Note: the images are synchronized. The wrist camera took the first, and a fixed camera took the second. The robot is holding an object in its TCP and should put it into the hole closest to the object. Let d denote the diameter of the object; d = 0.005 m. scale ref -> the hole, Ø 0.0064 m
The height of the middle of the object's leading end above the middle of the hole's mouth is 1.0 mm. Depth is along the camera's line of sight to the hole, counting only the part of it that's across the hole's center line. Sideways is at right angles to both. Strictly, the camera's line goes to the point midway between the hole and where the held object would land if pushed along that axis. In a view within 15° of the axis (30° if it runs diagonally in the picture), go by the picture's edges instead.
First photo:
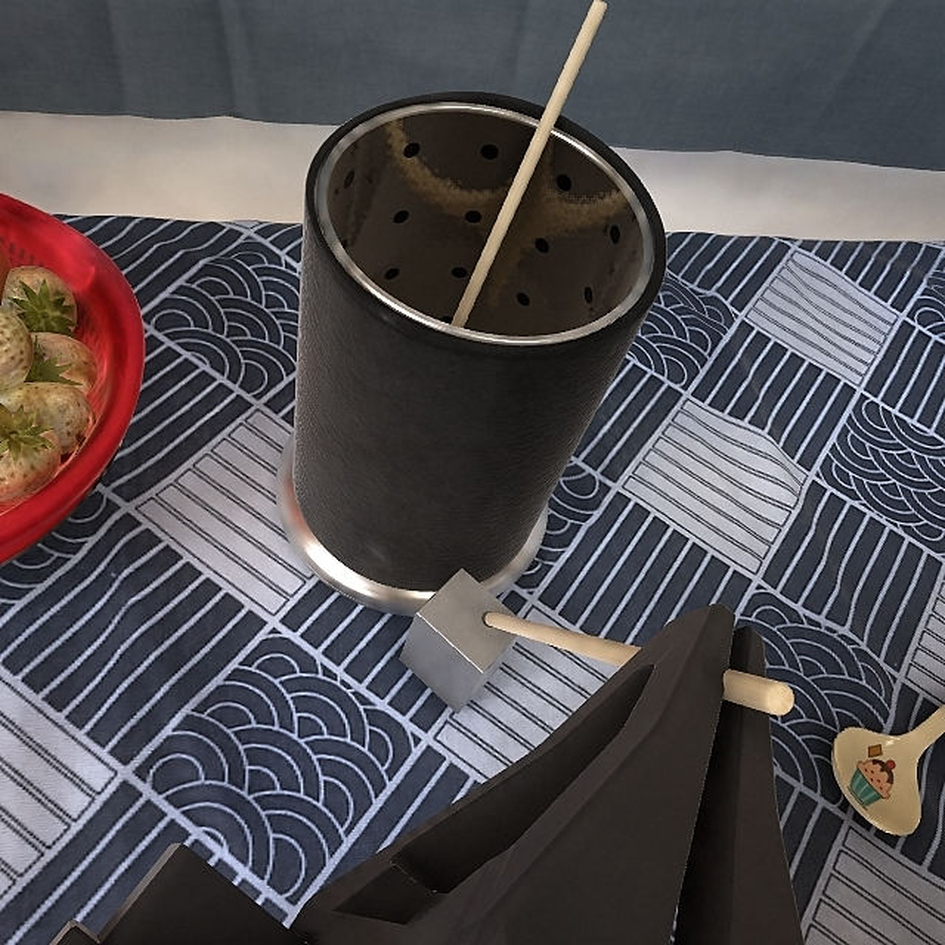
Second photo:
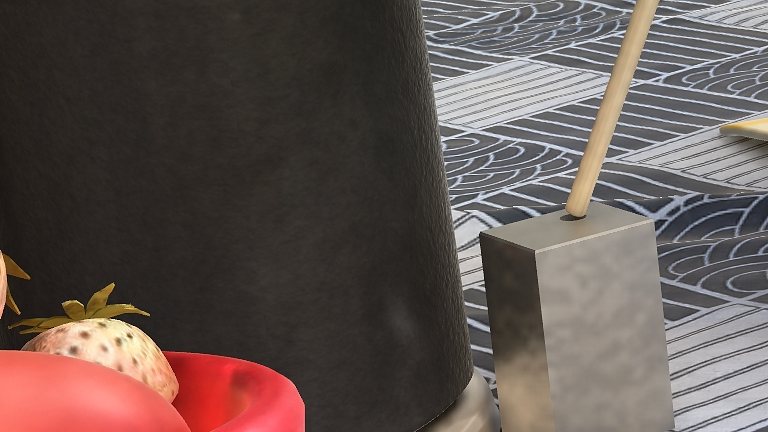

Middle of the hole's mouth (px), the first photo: (490, 619)
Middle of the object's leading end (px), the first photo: (491, 618)
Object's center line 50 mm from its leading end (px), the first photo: (524, 628)
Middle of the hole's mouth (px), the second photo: (573, 217)
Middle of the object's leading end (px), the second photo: (574, 212)
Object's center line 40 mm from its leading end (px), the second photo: (628, 56)
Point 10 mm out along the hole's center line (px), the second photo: (568, 175)
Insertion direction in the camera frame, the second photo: [0.12, 0.96, 0.25]
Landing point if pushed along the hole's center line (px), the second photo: (574, 216)
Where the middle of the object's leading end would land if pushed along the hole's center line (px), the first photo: (490, 619)
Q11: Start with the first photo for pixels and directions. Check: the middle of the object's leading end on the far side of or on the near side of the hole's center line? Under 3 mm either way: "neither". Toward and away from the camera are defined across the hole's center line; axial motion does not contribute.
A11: neither
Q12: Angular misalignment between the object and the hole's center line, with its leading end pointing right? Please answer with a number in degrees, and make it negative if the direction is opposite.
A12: -11
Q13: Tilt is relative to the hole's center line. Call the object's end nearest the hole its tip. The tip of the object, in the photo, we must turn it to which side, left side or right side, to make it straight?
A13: right
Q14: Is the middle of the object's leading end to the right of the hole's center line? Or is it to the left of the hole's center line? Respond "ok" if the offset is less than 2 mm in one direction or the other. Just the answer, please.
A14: ok
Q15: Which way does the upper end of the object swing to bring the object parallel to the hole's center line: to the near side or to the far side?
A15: Far side
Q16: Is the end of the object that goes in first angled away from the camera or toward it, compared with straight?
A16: away
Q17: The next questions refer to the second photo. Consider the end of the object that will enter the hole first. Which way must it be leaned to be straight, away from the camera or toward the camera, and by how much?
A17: Toward the camera, 8°
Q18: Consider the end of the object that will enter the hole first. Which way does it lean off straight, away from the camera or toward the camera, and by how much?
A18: Away from the camera, 8°
